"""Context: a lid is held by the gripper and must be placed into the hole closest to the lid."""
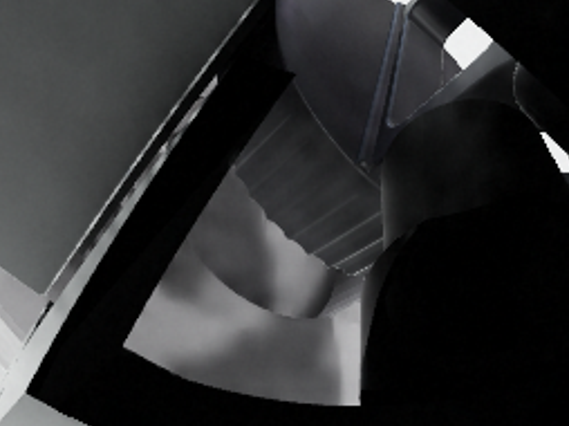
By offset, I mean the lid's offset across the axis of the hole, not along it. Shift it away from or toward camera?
Away
